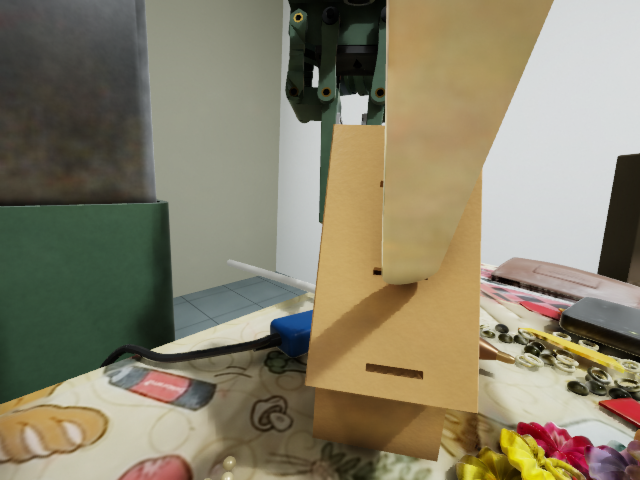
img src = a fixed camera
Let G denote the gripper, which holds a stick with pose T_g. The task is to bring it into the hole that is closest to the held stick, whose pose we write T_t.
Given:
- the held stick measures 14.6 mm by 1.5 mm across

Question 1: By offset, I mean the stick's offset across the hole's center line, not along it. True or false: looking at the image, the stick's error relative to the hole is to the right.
True
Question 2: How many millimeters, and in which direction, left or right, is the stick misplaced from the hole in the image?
1.9 mm, right
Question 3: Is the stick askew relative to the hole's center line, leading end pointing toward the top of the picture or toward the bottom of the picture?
Down
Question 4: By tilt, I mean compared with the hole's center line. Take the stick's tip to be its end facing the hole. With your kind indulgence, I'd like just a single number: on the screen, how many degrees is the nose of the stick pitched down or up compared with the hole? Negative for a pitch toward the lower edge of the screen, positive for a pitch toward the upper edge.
-18.9°
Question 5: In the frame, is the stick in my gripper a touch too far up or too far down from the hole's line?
down
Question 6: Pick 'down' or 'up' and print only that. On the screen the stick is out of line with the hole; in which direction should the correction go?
up
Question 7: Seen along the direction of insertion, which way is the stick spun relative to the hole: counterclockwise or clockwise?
It's spun counterclockwise.
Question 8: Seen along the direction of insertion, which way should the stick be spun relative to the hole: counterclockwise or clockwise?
It should be spun clockwise.
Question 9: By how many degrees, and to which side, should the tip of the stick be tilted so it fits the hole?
2.9° to the left
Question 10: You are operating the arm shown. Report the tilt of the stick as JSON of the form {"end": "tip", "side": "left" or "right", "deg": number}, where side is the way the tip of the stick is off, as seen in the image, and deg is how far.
{"end": "tip", "side": "right", "deg": 2.9}
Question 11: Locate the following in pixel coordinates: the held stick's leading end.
(407, 281)
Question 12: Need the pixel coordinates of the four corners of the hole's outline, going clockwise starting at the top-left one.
(373, 267), (428, 272), (427, 280), (373, 274)
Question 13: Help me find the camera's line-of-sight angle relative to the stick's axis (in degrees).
21.9 degrees
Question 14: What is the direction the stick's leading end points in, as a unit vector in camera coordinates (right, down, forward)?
[0.18, 0.49, 0.86]
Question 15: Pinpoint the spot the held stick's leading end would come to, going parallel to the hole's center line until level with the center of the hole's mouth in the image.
(407, 281)
